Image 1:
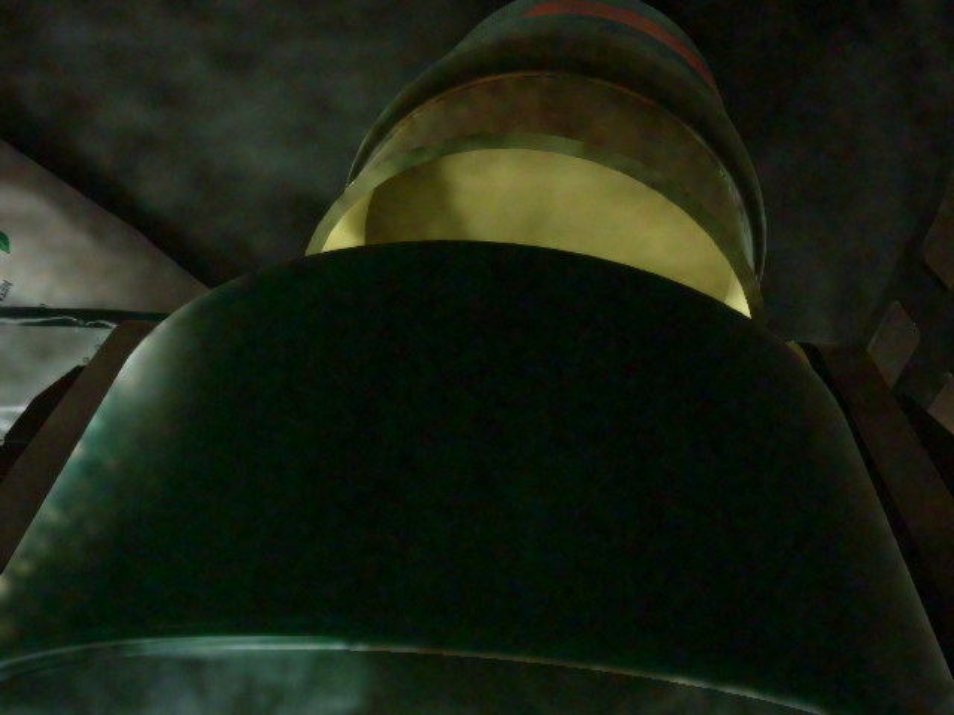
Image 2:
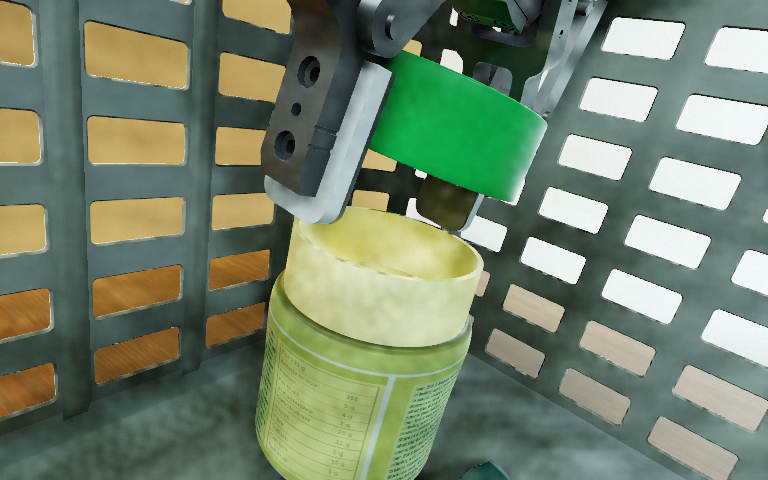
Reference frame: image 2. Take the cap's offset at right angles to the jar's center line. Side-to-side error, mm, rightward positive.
-0.7 mm
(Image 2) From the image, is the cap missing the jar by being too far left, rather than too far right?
Yes
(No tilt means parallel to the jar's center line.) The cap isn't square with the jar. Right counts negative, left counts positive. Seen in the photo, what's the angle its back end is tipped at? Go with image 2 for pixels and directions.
-9°
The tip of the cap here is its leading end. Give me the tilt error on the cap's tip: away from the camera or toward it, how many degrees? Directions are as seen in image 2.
Toward the camera, 4°
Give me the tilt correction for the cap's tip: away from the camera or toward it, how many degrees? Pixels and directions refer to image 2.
Away from the camera, 4°
